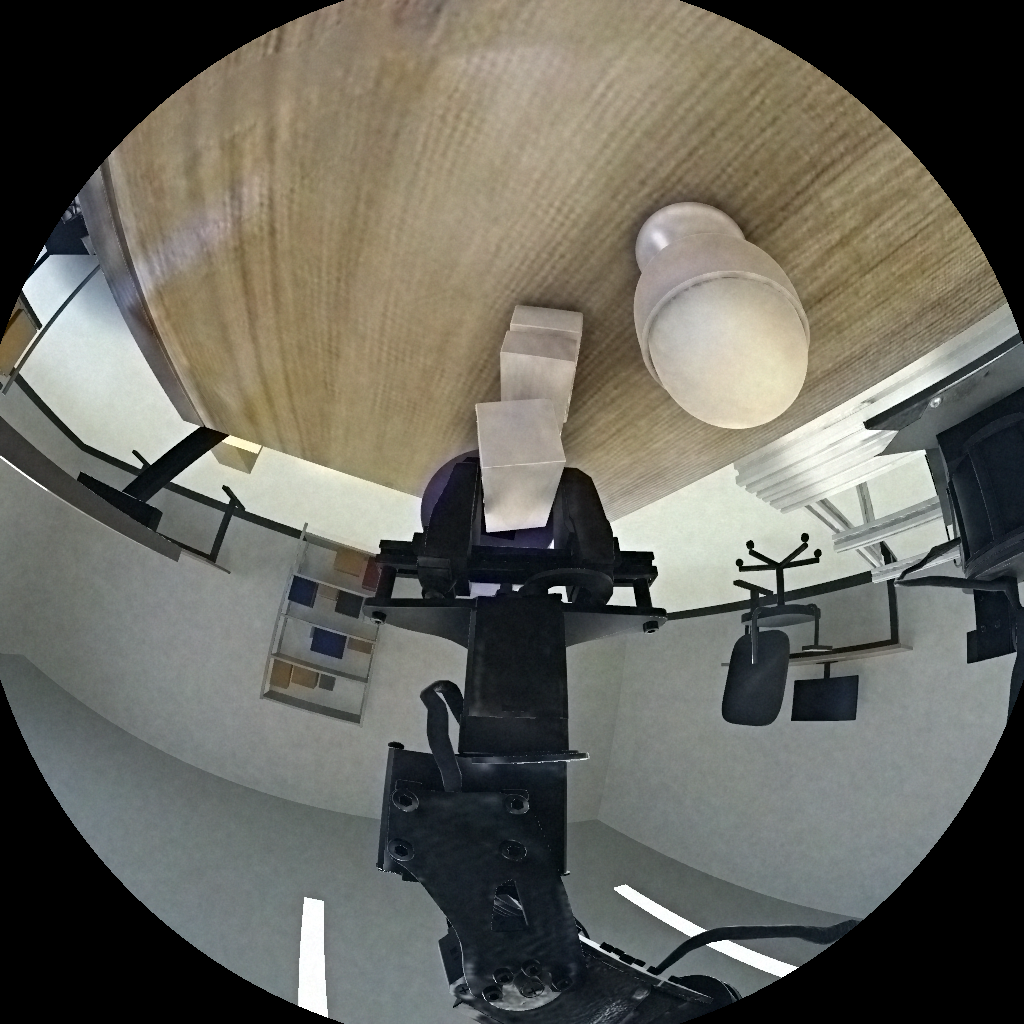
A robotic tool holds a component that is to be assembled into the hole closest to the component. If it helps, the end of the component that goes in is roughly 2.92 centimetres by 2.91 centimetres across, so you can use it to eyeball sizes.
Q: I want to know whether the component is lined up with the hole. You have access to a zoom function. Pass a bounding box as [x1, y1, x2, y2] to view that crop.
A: [410, 380, 620, 590]
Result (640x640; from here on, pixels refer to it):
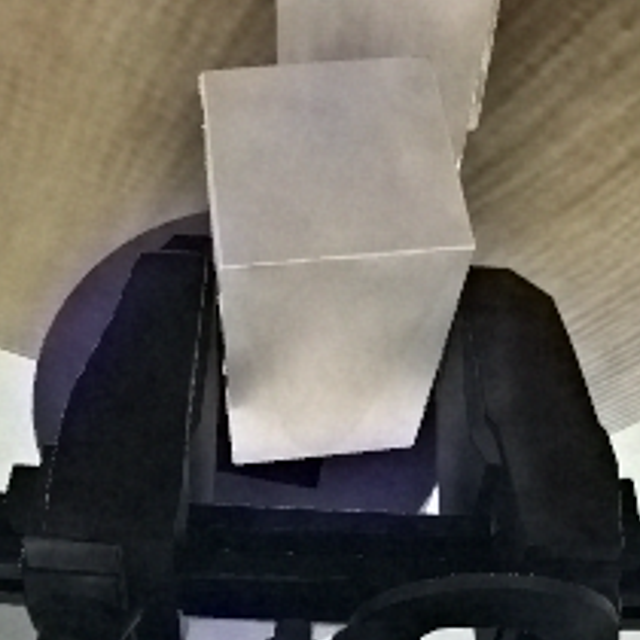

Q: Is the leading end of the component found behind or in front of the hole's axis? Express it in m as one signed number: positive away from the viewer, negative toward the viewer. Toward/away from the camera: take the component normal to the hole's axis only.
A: +0.0010

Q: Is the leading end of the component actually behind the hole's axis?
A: Yes

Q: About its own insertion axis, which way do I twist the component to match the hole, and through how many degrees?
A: Clockwise, through 18 degrees.

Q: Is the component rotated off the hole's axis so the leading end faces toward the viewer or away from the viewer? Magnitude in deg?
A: 0 degrees

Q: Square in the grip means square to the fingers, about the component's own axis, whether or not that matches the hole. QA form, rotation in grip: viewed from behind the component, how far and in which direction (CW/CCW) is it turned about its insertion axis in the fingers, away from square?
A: 9° CCW

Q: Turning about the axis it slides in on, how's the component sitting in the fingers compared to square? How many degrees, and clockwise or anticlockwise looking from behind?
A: 9 degrees anticlockwise

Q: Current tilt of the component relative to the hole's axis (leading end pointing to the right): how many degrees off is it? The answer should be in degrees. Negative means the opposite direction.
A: 0

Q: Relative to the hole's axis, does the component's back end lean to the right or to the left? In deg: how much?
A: 0 degrees

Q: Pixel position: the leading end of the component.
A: [312, 374]

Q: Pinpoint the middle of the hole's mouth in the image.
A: [243, 387]

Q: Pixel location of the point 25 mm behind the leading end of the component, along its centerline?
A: [319, 302]

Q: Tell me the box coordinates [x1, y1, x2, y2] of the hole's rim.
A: [131, 292, 349, 489]

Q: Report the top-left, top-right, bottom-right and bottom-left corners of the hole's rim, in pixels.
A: [175, 292], [349, 323], [316, 489], [131, 454]

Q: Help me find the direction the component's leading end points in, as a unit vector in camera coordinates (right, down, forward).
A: [-0.03, 0.40, 0.92]

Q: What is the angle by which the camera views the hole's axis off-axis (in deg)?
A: 24

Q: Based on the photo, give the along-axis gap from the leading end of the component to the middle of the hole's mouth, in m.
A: 0.0029

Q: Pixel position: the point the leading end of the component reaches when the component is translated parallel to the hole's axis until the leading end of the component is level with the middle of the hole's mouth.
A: [312, 382]
